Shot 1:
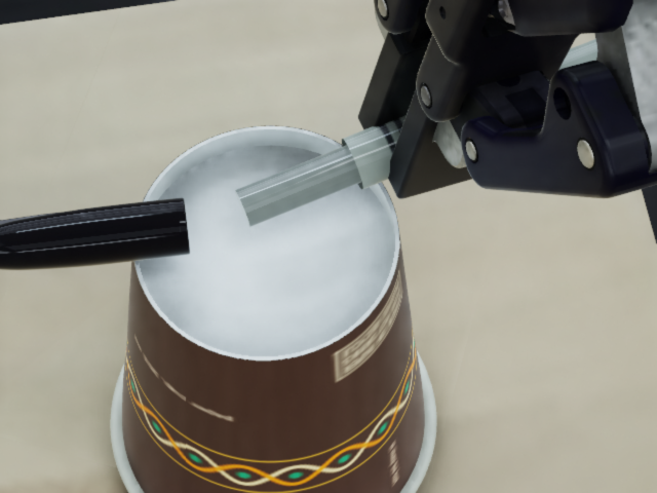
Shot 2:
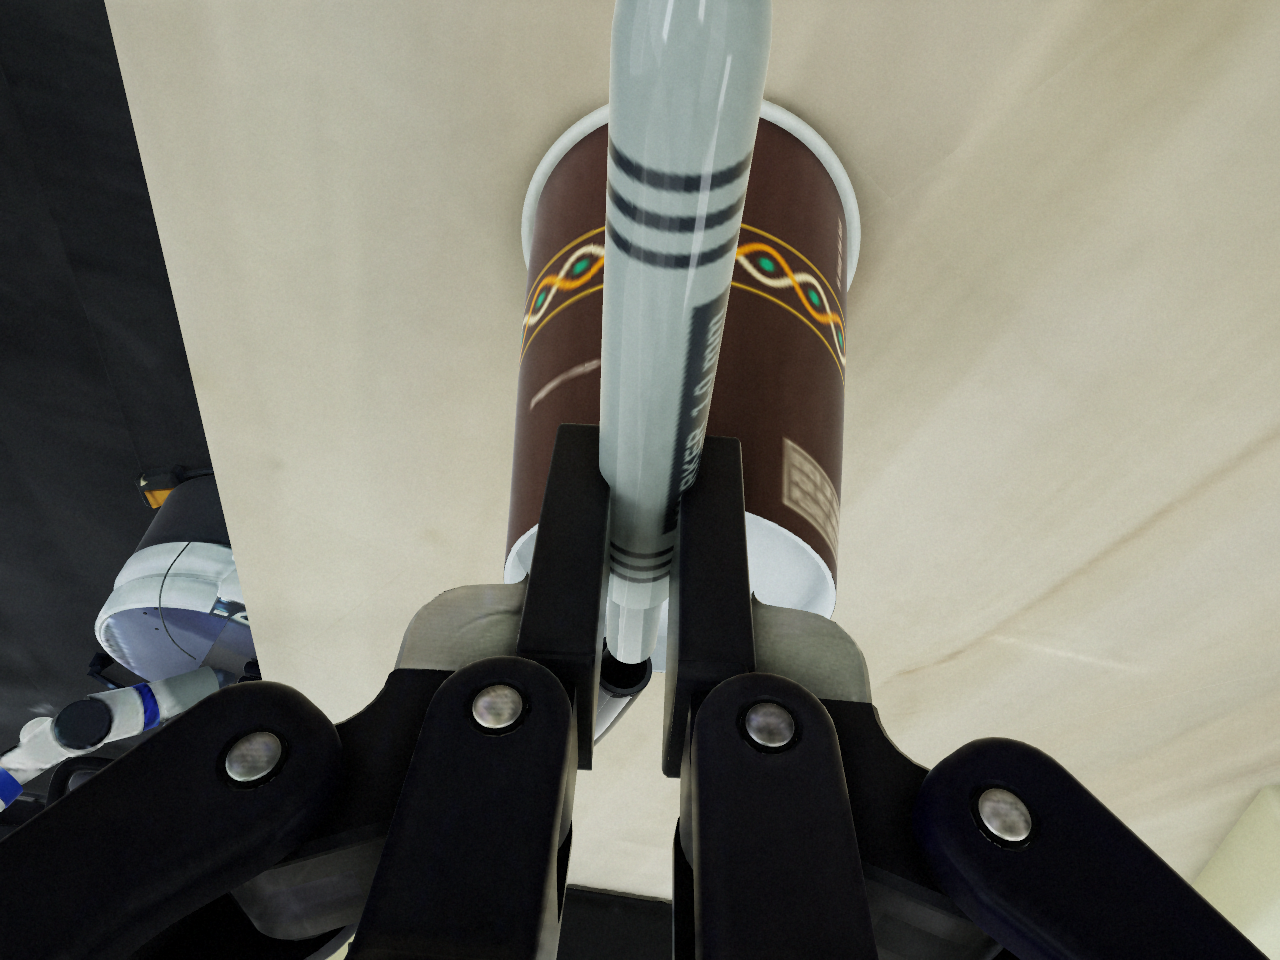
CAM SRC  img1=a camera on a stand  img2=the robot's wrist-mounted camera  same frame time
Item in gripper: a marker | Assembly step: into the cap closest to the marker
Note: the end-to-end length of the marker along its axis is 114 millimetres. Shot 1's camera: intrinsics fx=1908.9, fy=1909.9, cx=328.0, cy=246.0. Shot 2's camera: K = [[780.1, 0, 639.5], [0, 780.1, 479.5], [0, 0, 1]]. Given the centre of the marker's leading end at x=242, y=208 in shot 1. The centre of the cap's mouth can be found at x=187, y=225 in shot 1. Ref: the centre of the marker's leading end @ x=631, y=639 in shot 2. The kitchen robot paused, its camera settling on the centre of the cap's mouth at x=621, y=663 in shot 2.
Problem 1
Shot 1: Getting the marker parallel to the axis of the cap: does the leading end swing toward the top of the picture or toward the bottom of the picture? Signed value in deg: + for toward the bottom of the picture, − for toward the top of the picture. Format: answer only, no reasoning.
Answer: -15
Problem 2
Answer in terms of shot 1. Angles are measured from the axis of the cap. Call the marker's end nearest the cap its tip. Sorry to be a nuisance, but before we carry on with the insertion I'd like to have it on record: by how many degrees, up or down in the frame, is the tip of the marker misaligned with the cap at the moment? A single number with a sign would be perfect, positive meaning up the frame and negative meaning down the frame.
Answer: -15°
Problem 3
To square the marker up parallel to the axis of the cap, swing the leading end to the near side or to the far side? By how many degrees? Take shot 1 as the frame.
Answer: far side, 2°
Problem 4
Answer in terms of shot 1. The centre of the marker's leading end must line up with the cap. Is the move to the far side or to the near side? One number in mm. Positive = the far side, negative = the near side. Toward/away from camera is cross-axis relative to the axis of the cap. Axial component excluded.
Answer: +0.5
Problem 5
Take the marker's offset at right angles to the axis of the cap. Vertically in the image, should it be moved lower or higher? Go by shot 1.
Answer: Lower
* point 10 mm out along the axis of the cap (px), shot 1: x=231, y=220
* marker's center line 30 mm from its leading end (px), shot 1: x=365, y=158
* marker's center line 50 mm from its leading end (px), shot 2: x=646, y=486
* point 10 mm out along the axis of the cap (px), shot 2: x=637, y=640
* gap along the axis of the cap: 12.8 mm
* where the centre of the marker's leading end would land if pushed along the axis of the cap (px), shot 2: x=611, y=668
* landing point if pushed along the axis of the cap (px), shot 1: x=185, y=215
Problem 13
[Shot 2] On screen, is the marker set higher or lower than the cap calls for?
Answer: lower
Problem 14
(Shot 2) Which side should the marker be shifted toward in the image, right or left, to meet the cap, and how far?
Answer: Right, 2.0 mm
